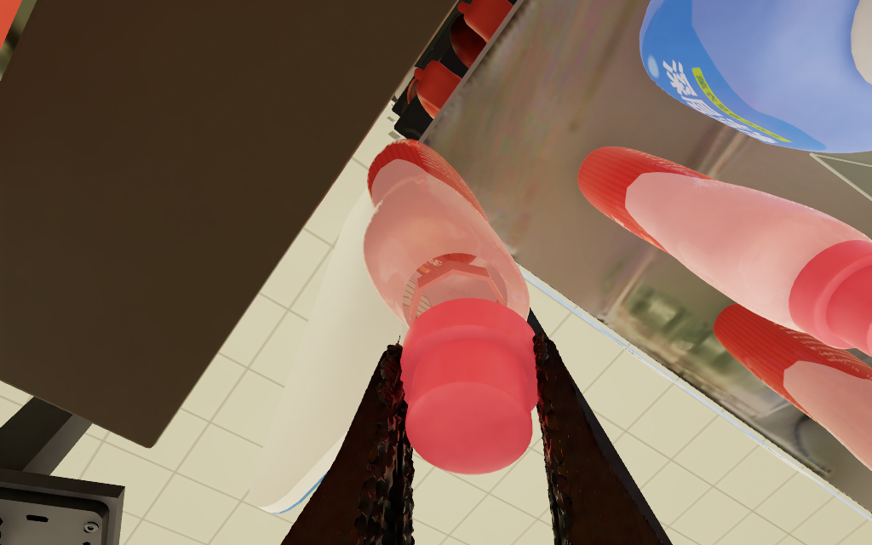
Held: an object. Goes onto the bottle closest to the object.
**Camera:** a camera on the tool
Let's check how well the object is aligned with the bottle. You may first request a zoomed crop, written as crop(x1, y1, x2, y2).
crop(300, 200, 610, 510)
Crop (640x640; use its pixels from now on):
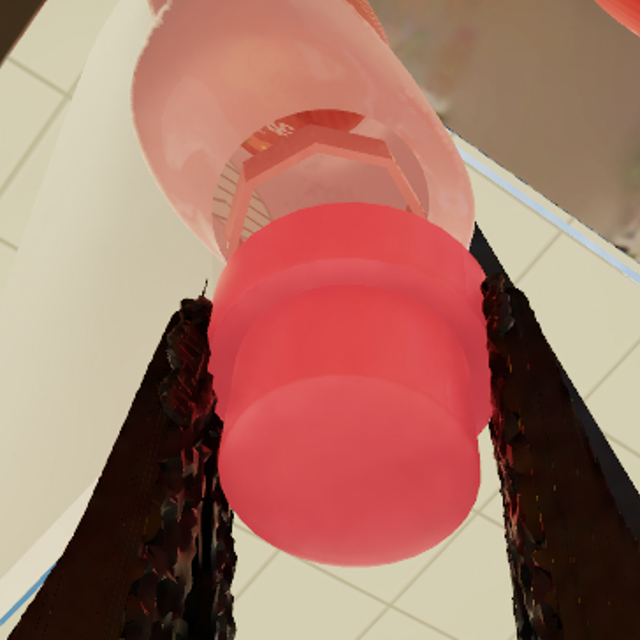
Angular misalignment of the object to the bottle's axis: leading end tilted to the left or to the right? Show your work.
Leading end at (352, 325)
20 mm back along its center line: (349, 434)
If it were straight, that would be at (380, 420)
The difference has a component of 33.6 px to the left
At about 9.05 px/mm, that's 33.6 / 9.05 = 3.7 mm
Its rear end leans asin(3.7 / 20) = 11° that way, so its leading end points to the right
Answer: Right
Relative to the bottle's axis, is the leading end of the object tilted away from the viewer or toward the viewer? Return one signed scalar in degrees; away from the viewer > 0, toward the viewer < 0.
-3
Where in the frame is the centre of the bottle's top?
(327, 236)
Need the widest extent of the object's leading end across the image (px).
284 px
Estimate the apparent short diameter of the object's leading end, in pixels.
229 px
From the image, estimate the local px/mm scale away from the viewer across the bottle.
5.9
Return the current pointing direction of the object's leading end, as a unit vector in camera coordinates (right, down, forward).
[0.08, -0.46, 0.88]
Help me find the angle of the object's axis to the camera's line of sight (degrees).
37°
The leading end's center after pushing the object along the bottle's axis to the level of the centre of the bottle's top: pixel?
(326, 235)
